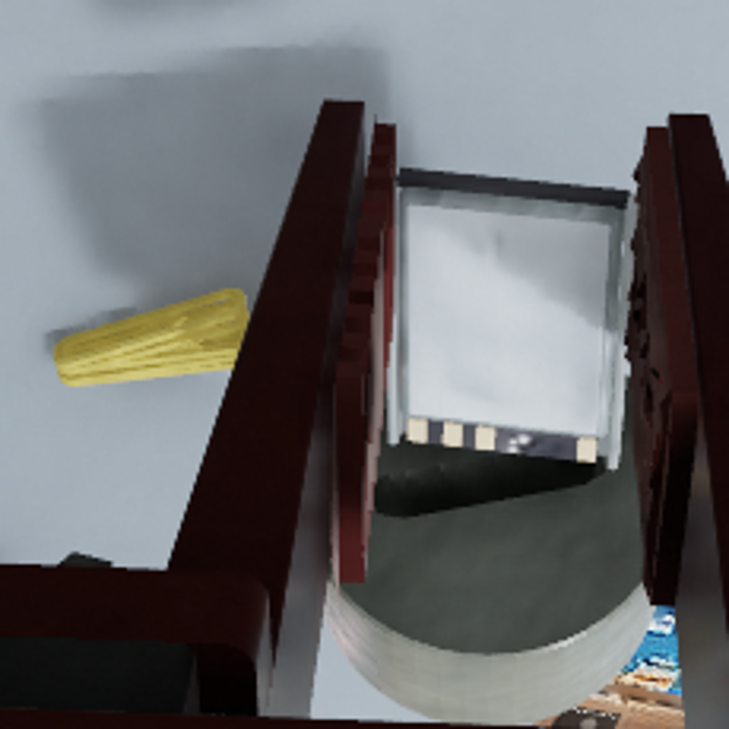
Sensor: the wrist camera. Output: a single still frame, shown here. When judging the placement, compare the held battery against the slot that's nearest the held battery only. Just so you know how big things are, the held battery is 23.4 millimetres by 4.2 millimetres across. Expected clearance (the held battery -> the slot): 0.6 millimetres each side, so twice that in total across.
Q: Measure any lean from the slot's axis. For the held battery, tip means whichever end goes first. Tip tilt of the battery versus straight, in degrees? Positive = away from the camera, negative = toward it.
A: -26°
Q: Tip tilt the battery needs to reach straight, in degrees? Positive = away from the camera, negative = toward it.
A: +26°
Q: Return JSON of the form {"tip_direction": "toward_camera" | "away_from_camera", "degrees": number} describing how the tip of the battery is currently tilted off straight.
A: {"tip_direction": "toward_camera", "degrees": 26}
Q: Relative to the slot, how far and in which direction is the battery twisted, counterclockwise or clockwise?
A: It's twisted 21° clockwise.
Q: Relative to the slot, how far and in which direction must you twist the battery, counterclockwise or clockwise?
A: Twist it 21° counterclockwise.
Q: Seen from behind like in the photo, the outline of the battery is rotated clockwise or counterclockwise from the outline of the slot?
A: clockwise
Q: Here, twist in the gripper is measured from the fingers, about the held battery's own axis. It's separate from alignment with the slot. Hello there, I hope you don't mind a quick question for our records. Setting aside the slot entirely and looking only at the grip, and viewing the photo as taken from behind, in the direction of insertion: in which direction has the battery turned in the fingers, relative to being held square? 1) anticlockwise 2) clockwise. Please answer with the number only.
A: 2
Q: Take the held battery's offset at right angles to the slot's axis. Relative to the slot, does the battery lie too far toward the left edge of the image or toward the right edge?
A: It lies too far toward the right edge.
